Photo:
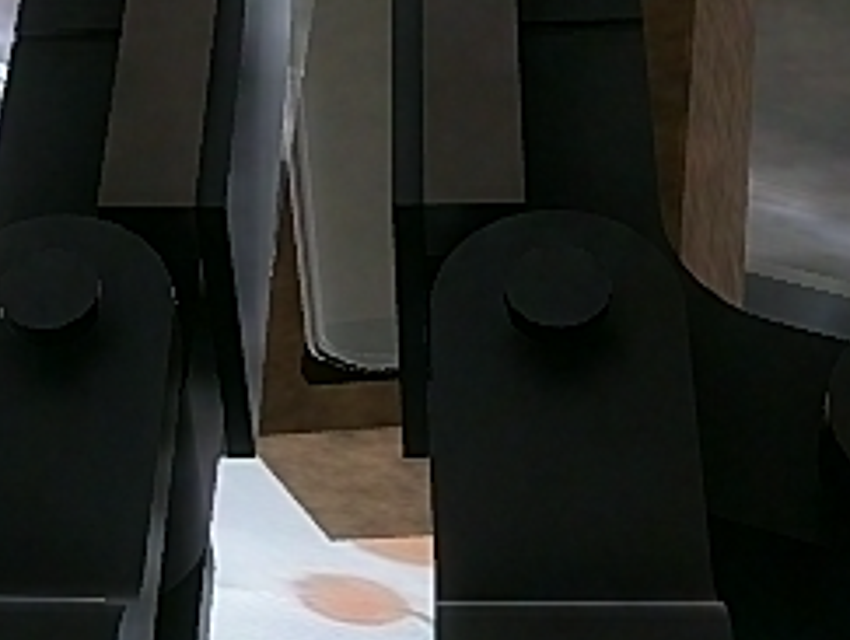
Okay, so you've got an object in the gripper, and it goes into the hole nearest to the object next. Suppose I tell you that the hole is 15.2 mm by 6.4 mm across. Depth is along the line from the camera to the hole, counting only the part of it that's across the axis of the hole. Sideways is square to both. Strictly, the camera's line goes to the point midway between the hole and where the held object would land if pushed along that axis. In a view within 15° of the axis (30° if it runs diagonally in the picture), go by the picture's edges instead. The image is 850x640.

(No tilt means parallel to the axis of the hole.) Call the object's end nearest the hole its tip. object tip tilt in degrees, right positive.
-14
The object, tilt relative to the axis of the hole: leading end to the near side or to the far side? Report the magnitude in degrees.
14° to the far side
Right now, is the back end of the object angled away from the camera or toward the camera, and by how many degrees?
Toward the camera, 14 degrees
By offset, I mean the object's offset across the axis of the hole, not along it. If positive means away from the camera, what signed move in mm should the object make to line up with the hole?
+3.1 mm
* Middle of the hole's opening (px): (382, 348)
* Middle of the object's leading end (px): (373, 367)
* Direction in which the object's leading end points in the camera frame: [0.11, 0.50, 0.86]
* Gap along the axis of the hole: 2.7 mm
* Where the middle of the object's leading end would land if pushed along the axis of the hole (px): (384, 382)
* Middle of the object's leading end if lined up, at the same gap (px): (371, 333)
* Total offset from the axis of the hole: 3.5 mm
